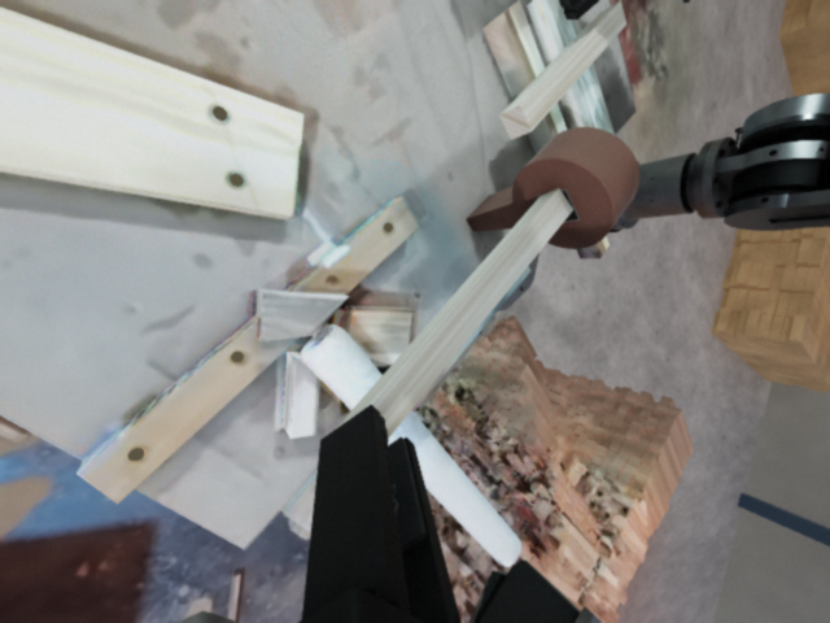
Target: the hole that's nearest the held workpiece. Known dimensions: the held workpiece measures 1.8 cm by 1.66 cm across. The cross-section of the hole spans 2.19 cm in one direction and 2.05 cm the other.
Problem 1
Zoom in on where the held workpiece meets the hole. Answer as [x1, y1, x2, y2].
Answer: [460, 140, 590, 270]
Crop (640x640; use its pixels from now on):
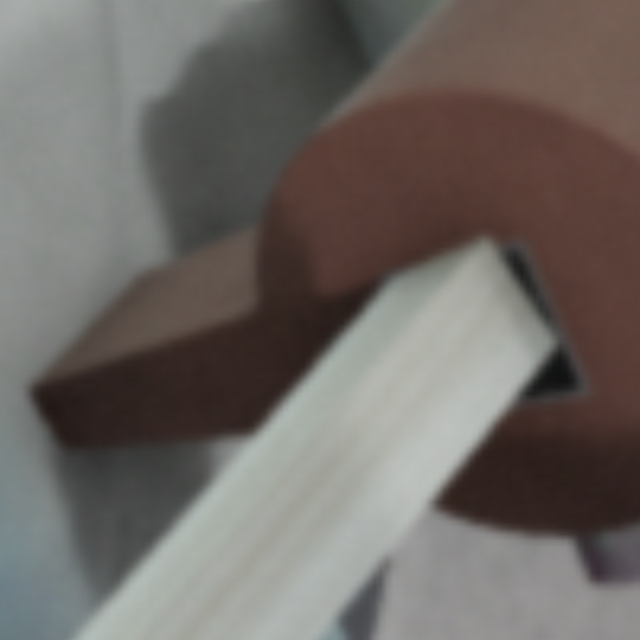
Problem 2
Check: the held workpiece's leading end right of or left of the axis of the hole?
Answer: left
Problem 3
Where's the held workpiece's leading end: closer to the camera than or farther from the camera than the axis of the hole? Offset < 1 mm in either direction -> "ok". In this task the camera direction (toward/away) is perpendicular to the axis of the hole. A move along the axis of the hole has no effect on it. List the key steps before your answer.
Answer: Leading end at (474, 310), hole at (482, 334)
Gap along the axis ≈ 0.2 mm
Pushed straight in, it lands at (475, 309)
Its miss has a component of 15.3 px closer to the camera
Scale that way ≈ 5.86 px/mm
Offset = 15.3 / 5.86 = 2.6 mm
Answer: closer
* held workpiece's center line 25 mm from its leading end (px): (377, 424)
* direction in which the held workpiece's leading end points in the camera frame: [0.64, -0.70, 0.33]
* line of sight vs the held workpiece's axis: 44 degrees
